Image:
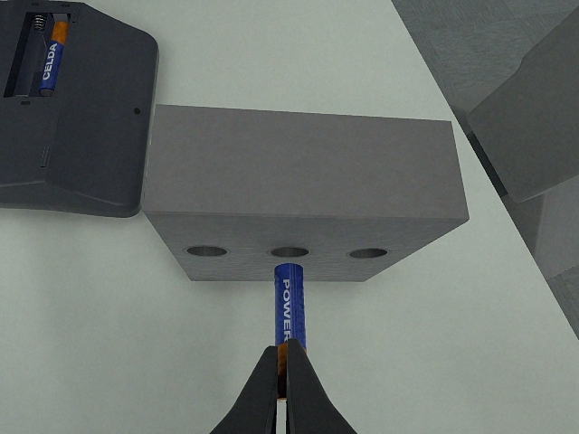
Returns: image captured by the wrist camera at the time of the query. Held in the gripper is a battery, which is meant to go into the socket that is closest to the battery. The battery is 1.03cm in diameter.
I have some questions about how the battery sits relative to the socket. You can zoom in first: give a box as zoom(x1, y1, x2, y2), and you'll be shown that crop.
zoom(200, 210, 350, 360)
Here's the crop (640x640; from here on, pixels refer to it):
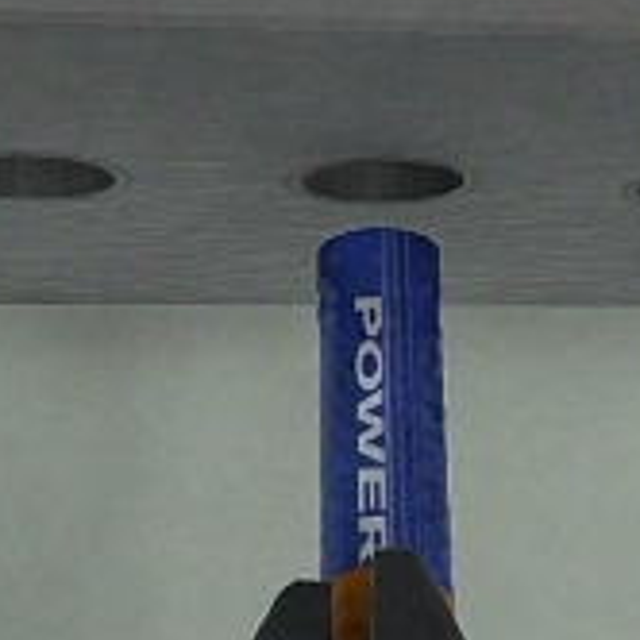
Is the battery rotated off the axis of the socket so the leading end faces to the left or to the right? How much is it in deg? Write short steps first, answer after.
Leading end at (377, 244)
20 mm back along its center line: (384, 481)
If it were straight, that would be at (381, 490)
The difference has a component of 2.2 px to the right
At about 12.65 px/mm, that's 2.2 / 12.65 = 0.2 mm
Its rear end leans asin(0.2 / 20) = 1° that way, so its leading end points to the left
Answer: 1° left
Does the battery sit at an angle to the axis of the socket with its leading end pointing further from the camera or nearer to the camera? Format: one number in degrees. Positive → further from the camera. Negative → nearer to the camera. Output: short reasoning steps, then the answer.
If it were straight, the battery would be seen about 78° from end-on
It's seen about 67° from end-on
Its rear end leans 78 - 67 = 11° nearer to the camera, so its leading end points further from the camera
Answer: 11
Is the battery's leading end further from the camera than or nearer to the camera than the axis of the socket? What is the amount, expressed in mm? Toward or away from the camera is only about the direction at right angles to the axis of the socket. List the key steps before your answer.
Leading end at (377, 244), socket at (382, 182)
Gap along the axis ≈ 7.3 mm
Pushed straight in, it lands at (376, 160)
Its miss has a component of 22.2 px nearer to the camera
Scale that way ≈ 2.89 px/mm
Offset = 22.2 / 2.89 = 7.7 mm
Answer: 7.7 mm nearer
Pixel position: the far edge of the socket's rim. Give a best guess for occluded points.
(382, 202)
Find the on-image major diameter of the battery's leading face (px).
122
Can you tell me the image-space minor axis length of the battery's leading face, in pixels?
49
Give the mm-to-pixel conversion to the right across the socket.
11.1
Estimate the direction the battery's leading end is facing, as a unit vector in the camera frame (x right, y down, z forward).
[-0.02, -0.86, 0.51]
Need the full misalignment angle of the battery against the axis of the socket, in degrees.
11
